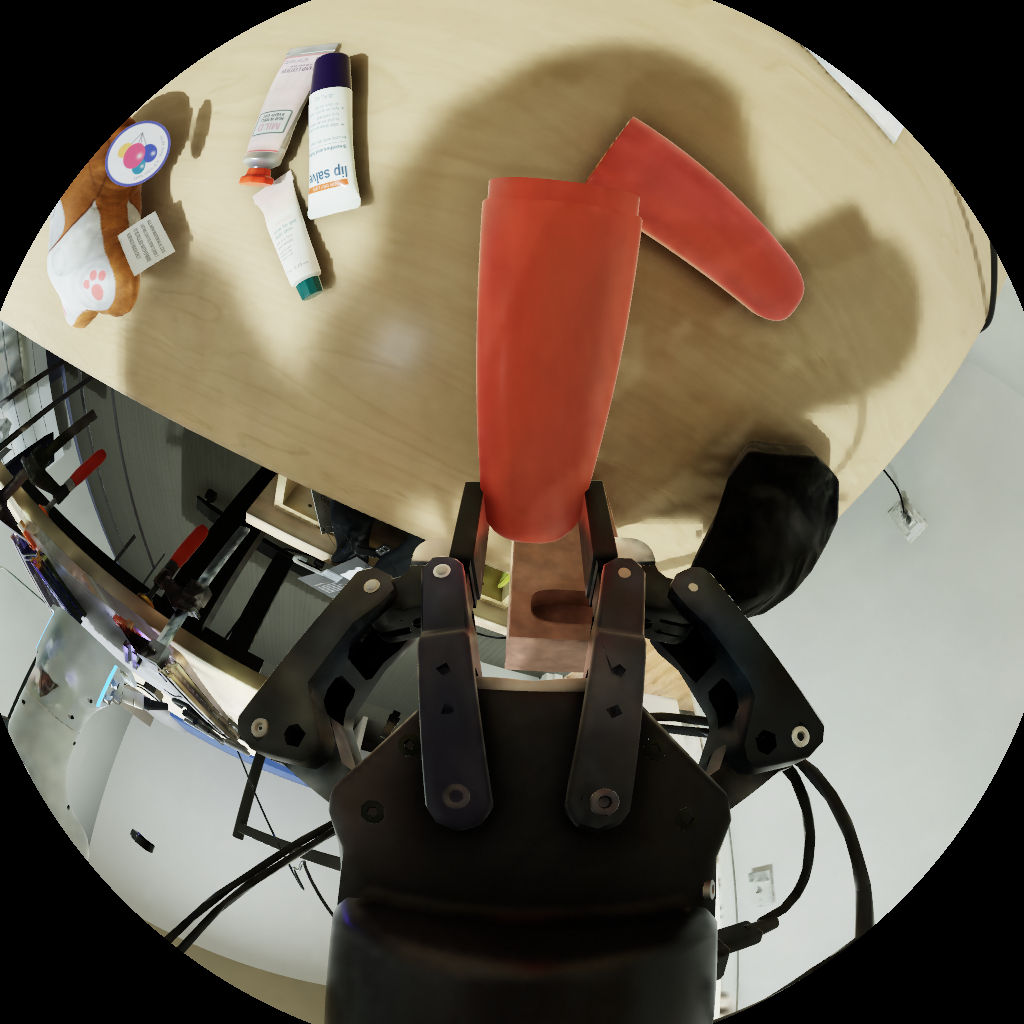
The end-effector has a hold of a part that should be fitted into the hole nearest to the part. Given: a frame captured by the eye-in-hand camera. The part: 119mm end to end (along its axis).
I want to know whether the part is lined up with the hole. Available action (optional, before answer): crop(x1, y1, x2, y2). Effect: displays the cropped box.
crop(280, 250, 900, 870)
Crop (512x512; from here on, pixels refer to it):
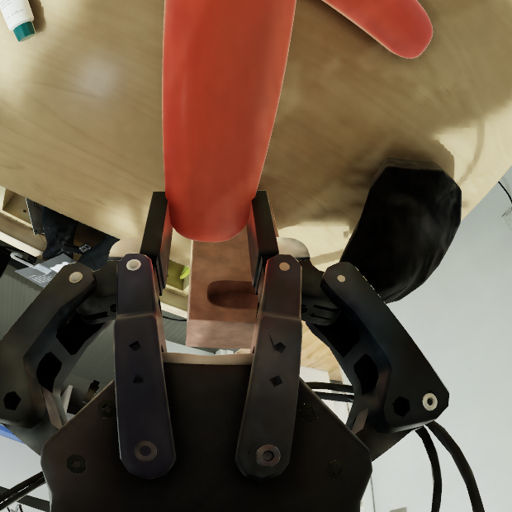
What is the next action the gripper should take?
Tilt the part's rear end 2° toward the camera, pivoting on its leading end. Move the part 23.1 mm right and 6.8 mm toward the camera. Then slide it straight in.
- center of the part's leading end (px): (205, 236)
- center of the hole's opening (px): (241, 294)
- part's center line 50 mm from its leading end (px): (217, 135)
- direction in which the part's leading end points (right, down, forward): [-0.06, 0.80, 0.60]
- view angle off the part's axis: 50°
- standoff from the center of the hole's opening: 27.9 mm
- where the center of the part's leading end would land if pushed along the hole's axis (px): (199, 274)
